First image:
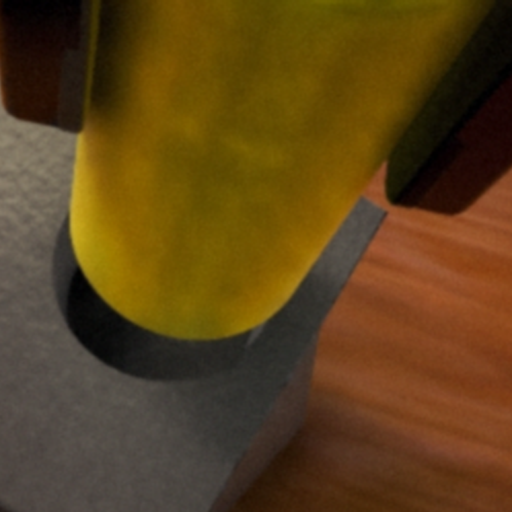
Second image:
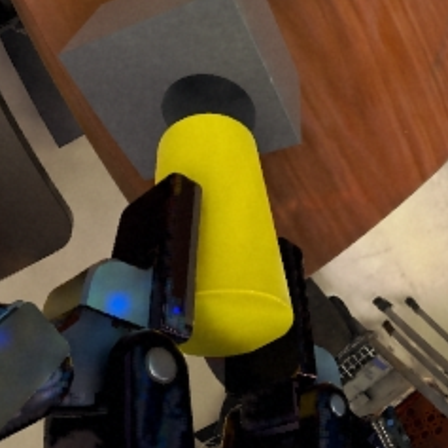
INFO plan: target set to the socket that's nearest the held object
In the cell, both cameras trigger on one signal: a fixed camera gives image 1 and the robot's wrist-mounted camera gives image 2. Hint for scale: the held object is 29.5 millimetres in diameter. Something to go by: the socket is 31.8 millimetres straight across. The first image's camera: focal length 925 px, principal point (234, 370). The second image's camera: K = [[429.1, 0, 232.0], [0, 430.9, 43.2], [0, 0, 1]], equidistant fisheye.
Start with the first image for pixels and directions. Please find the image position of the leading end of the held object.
(191, 227)
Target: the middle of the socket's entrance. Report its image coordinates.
(166, 269)
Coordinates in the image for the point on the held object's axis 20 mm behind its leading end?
(225, 139)
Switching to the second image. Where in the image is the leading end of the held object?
(207, 153)
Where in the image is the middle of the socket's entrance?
(208, 114)
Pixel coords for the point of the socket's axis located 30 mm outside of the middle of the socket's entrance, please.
(191, 180)
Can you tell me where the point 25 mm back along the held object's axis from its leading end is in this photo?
(211, 214)
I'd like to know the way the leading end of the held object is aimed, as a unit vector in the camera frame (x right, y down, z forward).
[-0.09, -0.41, 0.91]
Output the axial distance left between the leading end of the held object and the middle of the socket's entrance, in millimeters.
18.0
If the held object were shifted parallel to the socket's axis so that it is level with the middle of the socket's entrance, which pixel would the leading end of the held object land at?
(215, 116)
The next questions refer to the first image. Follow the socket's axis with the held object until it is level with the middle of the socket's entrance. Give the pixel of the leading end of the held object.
(184, 263)
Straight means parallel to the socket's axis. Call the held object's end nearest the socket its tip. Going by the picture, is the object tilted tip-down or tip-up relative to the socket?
tip-down
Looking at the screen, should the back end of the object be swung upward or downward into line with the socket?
downward
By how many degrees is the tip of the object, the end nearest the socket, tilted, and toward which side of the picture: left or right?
6° to the left
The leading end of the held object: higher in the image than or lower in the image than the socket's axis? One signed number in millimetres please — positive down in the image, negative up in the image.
-0.9
